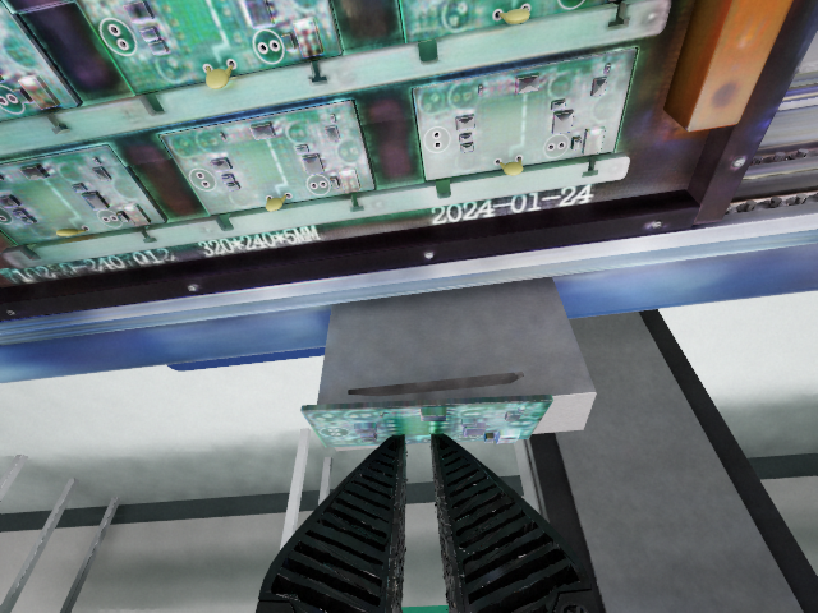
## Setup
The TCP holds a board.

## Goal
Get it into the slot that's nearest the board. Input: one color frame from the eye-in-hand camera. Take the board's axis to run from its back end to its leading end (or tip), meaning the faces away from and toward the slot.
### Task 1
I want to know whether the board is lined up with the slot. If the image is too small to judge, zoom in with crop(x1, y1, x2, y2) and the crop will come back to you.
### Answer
crop(180, 133, 660, 613)
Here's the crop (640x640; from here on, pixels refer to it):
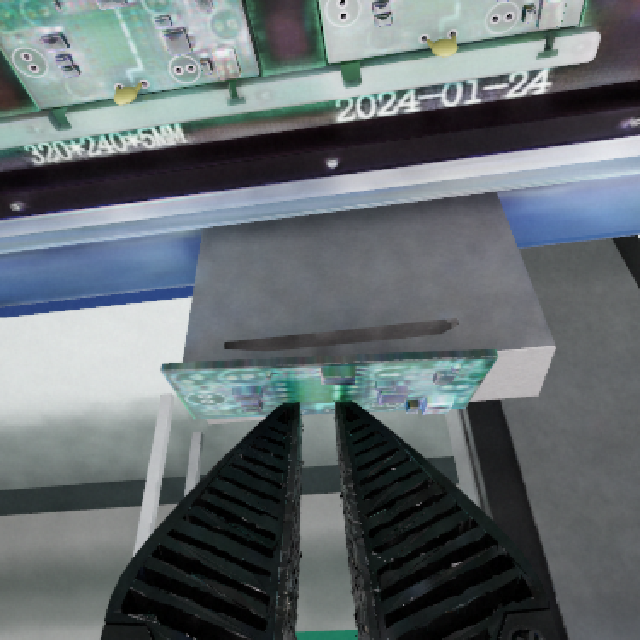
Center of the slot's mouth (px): (338, 337)
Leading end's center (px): (329, 414)
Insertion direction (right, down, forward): [0.16, 0.66, 0.73]
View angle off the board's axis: 17°
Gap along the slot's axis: 7 mm
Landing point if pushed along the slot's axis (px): (332, 425)
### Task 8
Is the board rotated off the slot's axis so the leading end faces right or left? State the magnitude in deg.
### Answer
Left, 6°
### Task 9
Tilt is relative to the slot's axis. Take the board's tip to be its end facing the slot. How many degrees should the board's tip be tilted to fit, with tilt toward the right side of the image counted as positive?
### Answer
6°
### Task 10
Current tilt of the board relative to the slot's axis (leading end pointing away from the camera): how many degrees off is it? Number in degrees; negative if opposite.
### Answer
8
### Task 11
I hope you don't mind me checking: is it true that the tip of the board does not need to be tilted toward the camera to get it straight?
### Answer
No
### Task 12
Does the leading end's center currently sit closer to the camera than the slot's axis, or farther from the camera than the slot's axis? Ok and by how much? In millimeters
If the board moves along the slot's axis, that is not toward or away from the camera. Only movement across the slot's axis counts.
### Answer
Closer, 24 mm
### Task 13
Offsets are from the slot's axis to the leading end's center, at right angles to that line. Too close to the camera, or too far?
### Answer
Too close.
